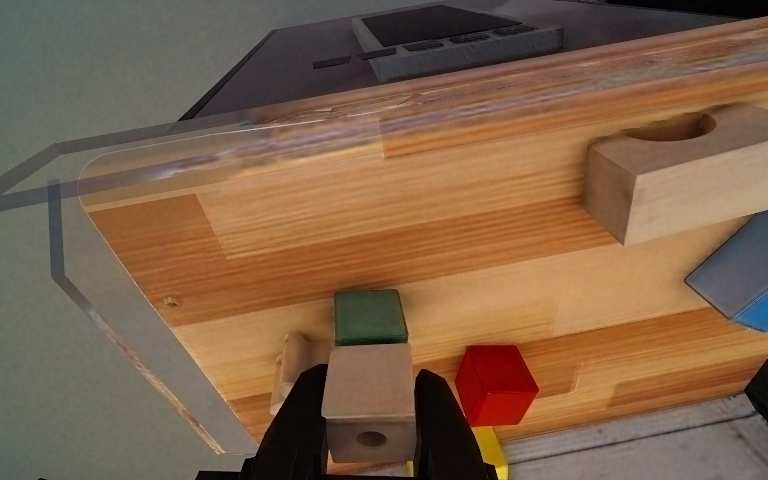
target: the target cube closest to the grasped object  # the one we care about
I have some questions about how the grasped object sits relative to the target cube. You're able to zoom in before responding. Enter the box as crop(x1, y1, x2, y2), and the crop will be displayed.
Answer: crop(290, 280, 480, 470)
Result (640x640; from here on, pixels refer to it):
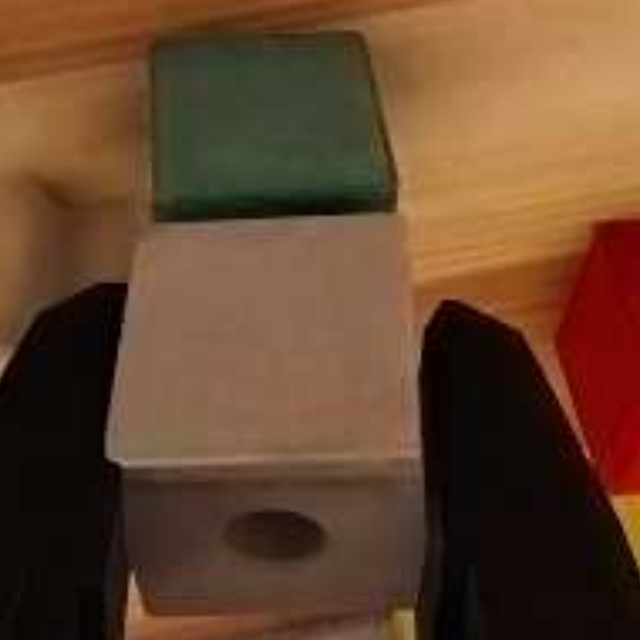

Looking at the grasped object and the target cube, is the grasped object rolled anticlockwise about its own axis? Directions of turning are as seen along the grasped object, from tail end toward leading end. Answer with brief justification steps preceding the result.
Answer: Across its leading end, its midline runs from (155, 302) to (412, 291)
Matched to the target cube, that would run from (153, 291) to (411, 302)
So it's rolled about 8° anticlockwise
Answer: Yes

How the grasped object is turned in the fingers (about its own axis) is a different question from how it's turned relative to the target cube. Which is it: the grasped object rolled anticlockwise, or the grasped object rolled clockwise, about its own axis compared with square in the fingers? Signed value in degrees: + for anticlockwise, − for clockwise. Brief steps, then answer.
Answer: Across its leading end, its midline runs from (155, 302) to (412, 291)
Square in the fingers, that would run from (153, 292) to (411, 301)
So it's rolled about 7° anticlockwise
Answer: 7

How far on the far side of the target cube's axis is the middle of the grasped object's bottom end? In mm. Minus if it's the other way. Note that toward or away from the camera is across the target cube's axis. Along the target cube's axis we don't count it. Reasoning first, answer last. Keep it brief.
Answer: Leading end at (282, 296), target cube at (274, 279)
Gap along the axis ≈ 5.1 mm
Pushed straight on, it lands at (278, 261)
Its miss has a component of 17.3 px nearer to the camera
Scale that way ≈ 5.26 px/mm
Offset = 17.3 / 5.26 = 3.3 mm
Answer: -3.3

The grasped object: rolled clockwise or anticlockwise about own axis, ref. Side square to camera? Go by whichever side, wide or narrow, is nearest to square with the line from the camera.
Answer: Anticlockwise

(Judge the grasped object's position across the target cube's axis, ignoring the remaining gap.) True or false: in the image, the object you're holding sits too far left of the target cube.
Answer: False

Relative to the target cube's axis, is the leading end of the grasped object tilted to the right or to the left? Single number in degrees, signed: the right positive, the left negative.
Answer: 8
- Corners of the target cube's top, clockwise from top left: (152, 204), (401, 190), (380, 344), (156, 361)
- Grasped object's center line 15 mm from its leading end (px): (278, 414)
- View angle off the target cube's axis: 53°
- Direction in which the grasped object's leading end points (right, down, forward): [0.01, -0.57, 0.82]
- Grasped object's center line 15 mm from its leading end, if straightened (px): (297, 414)
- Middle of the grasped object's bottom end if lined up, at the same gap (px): (278, 315)
